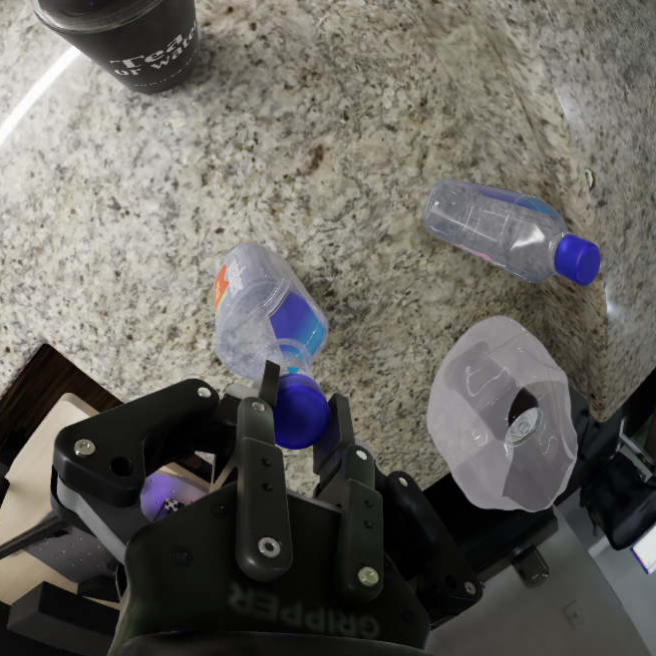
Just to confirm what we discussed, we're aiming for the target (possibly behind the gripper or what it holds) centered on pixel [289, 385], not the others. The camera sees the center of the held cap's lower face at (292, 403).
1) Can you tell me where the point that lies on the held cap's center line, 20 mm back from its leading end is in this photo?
(296, 419)

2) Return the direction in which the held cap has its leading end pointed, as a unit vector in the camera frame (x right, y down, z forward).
[-0.06, -0.24, 0.97]

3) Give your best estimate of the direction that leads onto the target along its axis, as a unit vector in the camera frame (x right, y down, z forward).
[-0.17, -0.52, 0.84]

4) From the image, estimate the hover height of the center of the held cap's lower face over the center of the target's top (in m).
0.0106 m

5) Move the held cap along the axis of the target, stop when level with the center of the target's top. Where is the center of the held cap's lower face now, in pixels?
(288, 391)

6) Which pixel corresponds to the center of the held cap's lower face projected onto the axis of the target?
(293, 398)

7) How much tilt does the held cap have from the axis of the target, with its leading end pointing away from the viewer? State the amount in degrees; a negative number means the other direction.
19

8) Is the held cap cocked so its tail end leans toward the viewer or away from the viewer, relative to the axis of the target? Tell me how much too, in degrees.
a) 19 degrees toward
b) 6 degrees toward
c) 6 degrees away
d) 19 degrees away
a

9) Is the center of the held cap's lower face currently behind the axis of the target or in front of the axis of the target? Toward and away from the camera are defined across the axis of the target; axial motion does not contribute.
behind

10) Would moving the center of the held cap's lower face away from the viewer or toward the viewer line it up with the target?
toward
